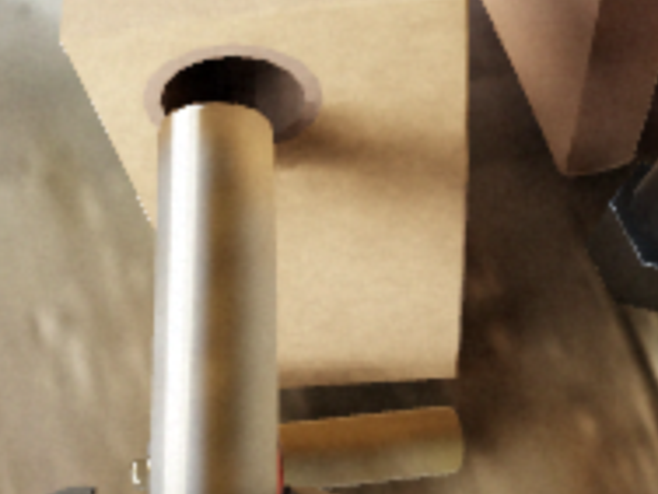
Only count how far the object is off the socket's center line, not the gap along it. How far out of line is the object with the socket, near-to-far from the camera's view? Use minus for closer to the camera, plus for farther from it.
+2 mm
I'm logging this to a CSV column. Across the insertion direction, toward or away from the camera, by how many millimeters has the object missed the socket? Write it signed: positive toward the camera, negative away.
-2
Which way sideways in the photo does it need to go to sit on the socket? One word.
right
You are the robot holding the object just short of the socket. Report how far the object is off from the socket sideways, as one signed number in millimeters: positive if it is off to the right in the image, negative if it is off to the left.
-2 mm
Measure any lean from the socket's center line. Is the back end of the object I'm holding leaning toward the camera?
No.
